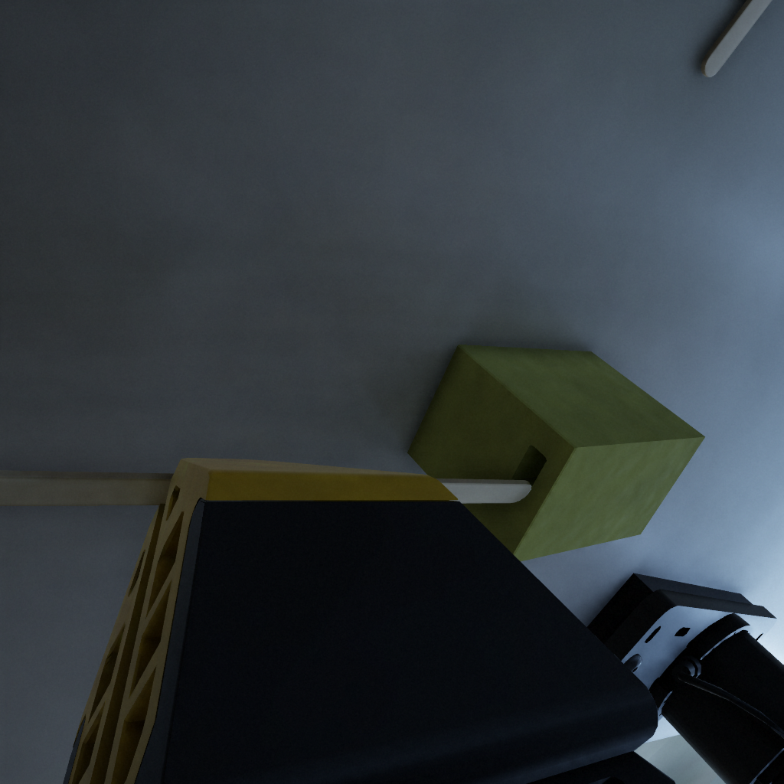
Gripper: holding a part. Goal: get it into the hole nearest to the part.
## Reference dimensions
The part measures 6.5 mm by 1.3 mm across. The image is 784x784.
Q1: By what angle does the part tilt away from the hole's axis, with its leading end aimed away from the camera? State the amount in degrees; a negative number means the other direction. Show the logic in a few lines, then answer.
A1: Leading end at [527, 491]
50 mm back along its center line: [334, 490]
If it were straight, that would be at [345, 516]
The difference has a component of 9.7 px further from the camera
At about 3.37 px/mm, that's 9.7 / 3.37 = 2.9 mm
Its back end leans asin(2.9 / 50) = 3° that way, so its leading end points nearer to the camera
So: -3
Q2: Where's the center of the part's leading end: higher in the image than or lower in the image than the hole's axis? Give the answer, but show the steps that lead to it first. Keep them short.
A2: Leading end at [527, 491], hole at [528, 470]
Gap along the axis ≈ 1.2 mm
Pushed straight in, it lands at [530, 491]
Its miss has a component of 20.8 px toward the bottom of the picture
Scale that way ≈ 4.59 px/mm
Offset = 20.8 / 4.59 = 4.5 mm
So: lower
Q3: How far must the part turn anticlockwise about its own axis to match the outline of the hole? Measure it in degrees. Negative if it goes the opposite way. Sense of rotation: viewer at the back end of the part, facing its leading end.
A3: 10
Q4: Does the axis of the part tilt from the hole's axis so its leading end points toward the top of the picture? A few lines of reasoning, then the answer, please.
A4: Leading end at [527, 491]
50 mm back along its center line: [334, 490]
If it were straight, that would be at [345, 516]
The difference has a component of 27.0 px toward the top of the picture
At about 5.66 px/mm, that's 27.0 / 5.66 = 4.8 mm
Its back end leans asin(4.8 / 50) = 6° that way, so its leading end points toward the bottom of the picture
So: no
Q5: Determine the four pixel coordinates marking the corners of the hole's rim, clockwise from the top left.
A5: [530, 443], [547, 458], [525, 497], [509, 481]
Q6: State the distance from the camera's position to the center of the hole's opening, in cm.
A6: 17.5 cm
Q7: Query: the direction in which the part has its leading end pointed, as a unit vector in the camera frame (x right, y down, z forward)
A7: [0.80, 0.08, 0.60]
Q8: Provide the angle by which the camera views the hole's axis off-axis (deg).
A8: 39 degrees
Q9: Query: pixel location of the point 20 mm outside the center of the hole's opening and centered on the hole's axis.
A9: [465, 477]
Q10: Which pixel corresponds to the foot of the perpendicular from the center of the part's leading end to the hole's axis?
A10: [524, 470]
